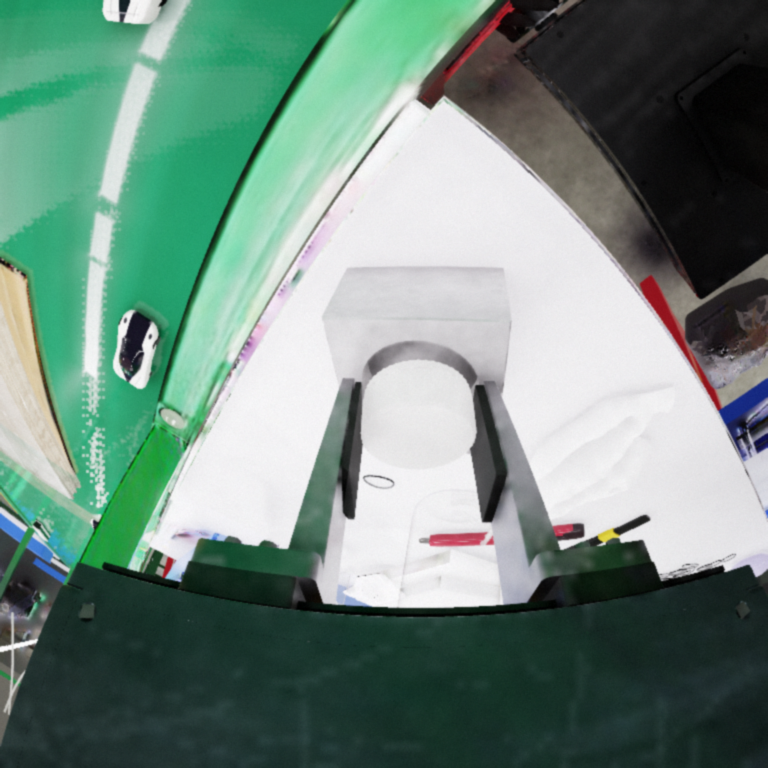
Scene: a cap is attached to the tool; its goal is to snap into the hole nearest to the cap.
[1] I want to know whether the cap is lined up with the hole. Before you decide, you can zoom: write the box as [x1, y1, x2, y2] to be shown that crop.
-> [310, 220, 560, 470]
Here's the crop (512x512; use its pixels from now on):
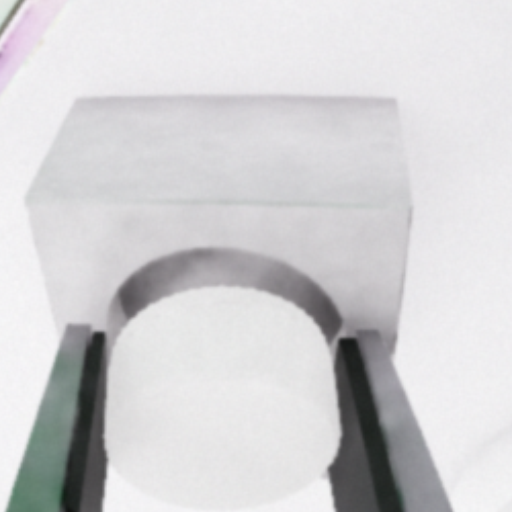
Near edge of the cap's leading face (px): (232, 285)
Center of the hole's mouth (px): (225, 343)
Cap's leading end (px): (220, 365)
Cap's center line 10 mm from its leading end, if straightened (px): (213, 409)
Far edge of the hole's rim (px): (213, 419)
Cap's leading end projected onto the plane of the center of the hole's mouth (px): (222, 352)
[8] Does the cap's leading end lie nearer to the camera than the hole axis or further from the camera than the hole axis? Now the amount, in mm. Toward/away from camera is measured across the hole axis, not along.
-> 2.4 mm further
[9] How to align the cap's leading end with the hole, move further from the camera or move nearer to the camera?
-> Nearer
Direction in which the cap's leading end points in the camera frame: [0.03, -0.72, 0.69]
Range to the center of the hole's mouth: 14.4 cm
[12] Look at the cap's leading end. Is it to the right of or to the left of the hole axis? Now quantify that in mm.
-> 0.2 mm left
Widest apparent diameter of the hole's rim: 242 px
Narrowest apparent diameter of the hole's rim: 172 px
